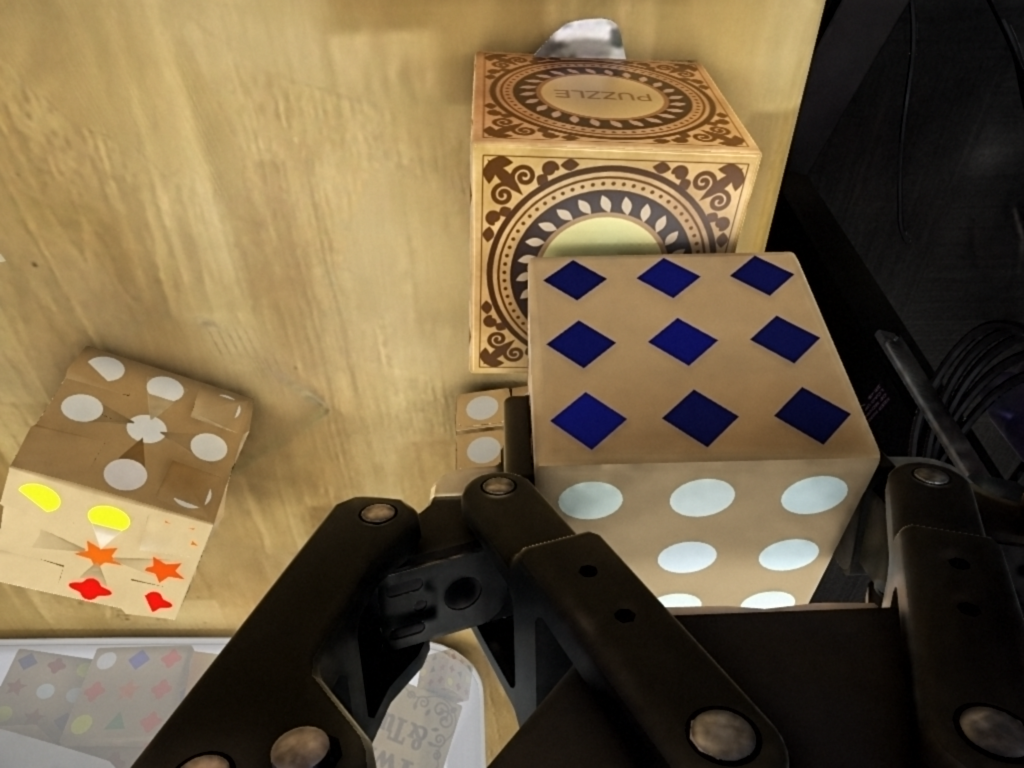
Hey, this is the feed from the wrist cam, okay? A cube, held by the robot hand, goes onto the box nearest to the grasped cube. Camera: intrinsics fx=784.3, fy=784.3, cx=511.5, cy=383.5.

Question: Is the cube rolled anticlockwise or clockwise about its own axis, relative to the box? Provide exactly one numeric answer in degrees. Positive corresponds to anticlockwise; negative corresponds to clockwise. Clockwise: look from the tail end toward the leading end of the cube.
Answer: 4
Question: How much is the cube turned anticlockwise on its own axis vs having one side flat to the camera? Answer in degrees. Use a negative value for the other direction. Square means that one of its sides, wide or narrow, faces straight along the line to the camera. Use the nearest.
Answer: -13
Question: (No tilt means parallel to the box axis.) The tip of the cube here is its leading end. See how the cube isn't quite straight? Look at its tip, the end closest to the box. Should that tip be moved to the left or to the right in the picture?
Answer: Left
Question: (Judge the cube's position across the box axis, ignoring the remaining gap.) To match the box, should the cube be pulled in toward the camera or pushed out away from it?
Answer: Pulled in
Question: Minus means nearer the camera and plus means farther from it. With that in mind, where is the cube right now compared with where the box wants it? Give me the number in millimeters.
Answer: +20.4 mm
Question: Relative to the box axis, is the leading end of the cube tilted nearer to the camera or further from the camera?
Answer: nearer
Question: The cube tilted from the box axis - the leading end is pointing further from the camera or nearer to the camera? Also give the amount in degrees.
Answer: nearer, 5°
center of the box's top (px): (601, 274)
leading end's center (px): (647, 347)
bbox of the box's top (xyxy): [468, 141, 765, 378]
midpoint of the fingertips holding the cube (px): (656, 425)
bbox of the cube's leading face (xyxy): [526, 247, 795, 427]
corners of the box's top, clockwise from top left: (469, 141), (765, 149), (705, 378), (468, 376)
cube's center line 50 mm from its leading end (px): (681, 529)
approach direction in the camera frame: [-0.03, -0.66, 0.75]
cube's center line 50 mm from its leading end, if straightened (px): (689, 515)
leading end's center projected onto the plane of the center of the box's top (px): (645, 338)
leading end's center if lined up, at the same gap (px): (603, 283)
